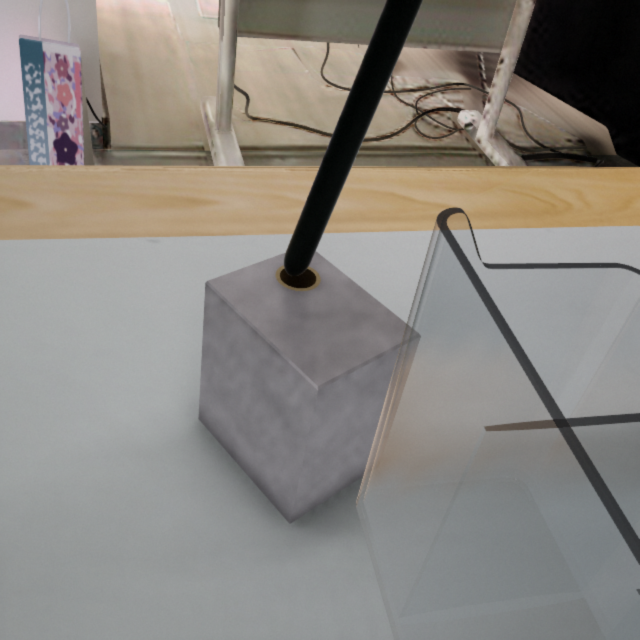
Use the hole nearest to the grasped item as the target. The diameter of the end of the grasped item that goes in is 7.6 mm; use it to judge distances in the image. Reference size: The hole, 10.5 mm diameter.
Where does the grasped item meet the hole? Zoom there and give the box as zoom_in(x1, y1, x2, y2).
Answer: zoom_in(240, 200, 340, 300)
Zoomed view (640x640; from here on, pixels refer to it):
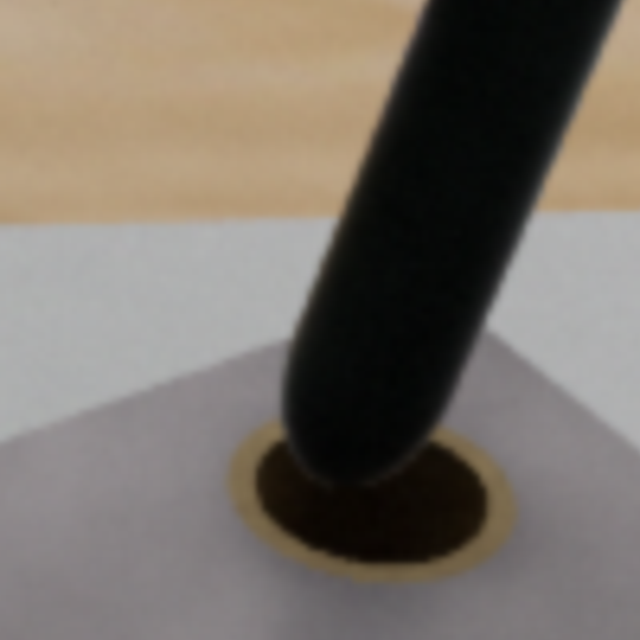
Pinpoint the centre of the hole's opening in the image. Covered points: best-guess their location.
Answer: (372, 492)
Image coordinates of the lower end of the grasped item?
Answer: (327, 476)
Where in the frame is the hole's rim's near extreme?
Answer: (361, 563)
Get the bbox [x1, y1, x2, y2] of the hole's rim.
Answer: [255, 422, 488, 565]
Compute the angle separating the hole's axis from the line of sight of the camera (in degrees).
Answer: 53
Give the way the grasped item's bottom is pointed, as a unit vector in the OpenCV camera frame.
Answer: [-0.34, 0.73, 0.59]
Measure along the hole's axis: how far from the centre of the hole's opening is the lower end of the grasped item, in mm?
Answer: 0.5 mm
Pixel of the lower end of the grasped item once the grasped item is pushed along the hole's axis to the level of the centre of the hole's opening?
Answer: (326, 484)
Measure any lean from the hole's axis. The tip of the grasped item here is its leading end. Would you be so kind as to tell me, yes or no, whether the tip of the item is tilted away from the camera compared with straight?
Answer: No
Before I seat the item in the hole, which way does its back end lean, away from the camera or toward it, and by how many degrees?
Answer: Away from the camera, by 2 degrees.
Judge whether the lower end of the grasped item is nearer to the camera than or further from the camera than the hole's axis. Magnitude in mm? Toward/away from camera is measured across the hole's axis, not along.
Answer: 0.1 mm further
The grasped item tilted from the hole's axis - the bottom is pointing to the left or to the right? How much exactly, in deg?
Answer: 11° left
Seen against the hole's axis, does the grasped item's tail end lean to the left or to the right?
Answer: Right
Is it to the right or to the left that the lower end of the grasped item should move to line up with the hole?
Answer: Right
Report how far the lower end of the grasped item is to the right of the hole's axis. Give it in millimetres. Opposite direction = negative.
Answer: -2.1
